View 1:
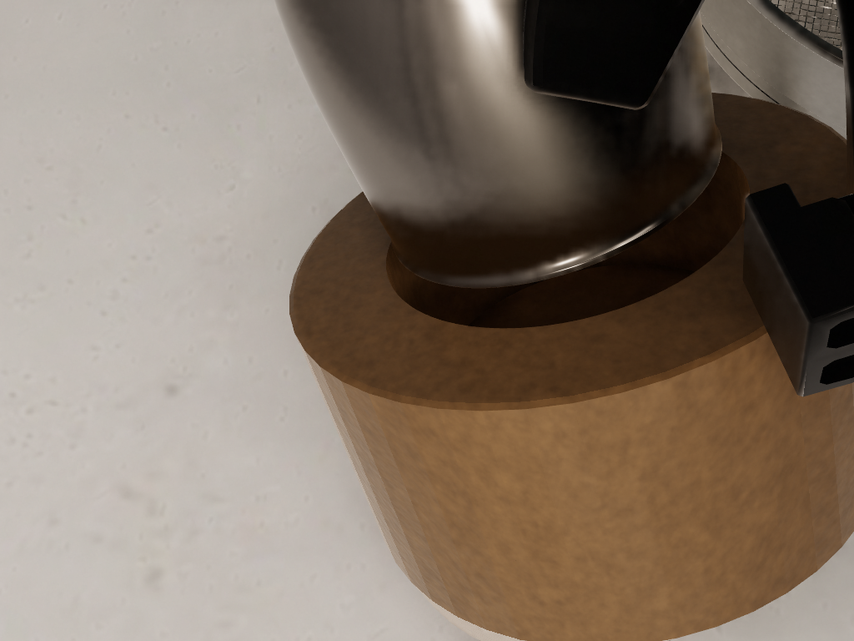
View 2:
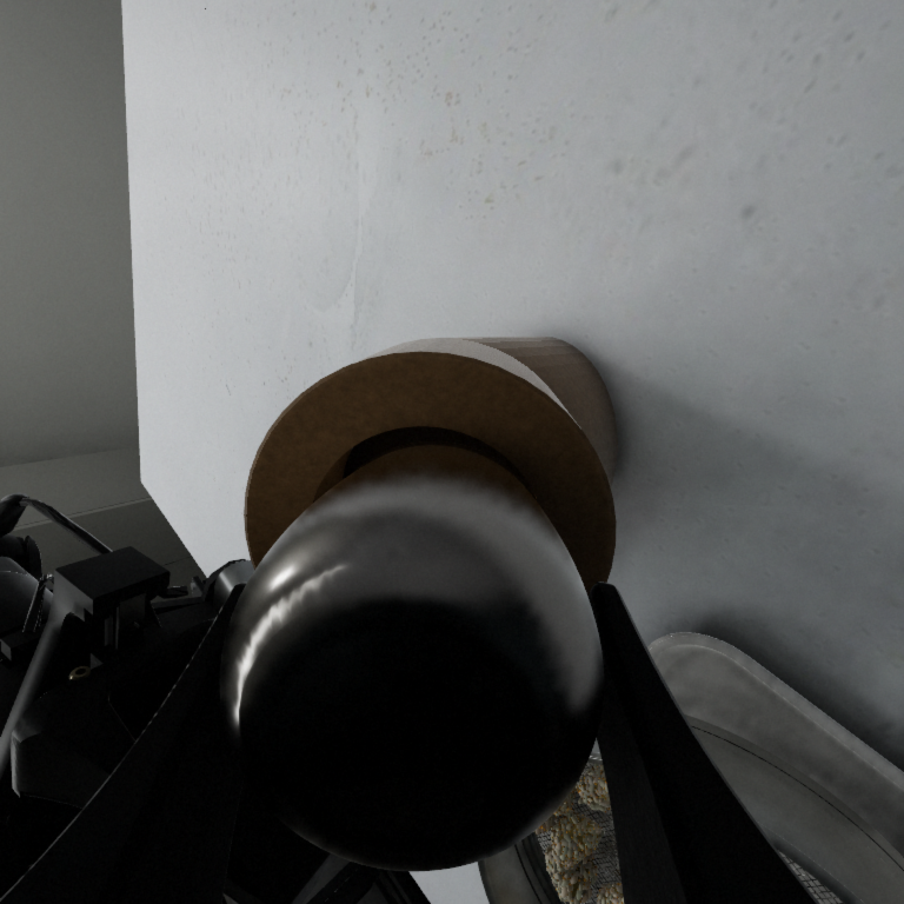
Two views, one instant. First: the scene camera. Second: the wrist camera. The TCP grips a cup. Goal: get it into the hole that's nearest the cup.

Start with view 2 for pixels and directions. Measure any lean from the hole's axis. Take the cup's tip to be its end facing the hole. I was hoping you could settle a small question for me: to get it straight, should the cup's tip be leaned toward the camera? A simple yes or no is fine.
Yes
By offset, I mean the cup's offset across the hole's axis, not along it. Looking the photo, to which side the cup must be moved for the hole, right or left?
Left
